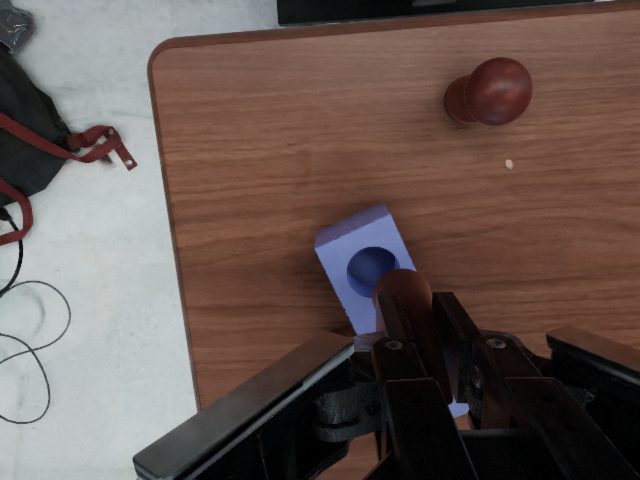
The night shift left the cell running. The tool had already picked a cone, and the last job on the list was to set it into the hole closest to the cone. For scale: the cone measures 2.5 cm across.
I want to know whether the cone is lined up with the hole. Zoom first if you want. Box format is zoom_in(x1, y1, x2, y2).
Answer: zoom_in(320, 190, 570, 440)
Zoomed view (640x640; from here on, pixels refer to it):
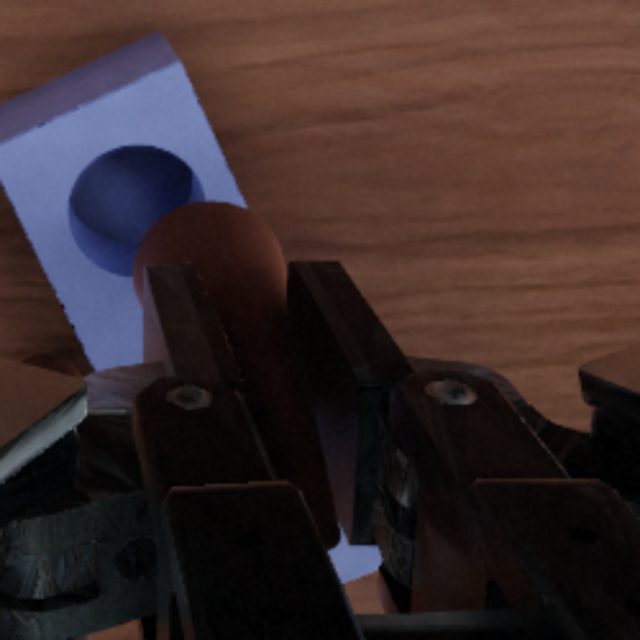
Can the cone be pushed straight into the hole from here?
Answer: Not yet. Move the cone 8 mm to the left and 4 mm nearer to the camera. Then guide it straight in.
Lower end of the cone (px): [208, 273]
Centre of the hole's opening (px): [136, 211]
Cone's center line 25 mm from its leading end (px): [235, 335]
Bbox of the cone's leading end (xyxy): [132, 200, 283, 343]
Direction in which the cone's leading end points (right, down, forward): [0.01, -0.24, 0.97]
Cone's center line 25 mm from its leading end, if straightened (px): [232, 333]
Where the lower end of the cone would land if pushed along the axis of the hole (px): [184, 214]
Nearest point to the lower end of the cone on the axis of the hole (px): [153, 269]
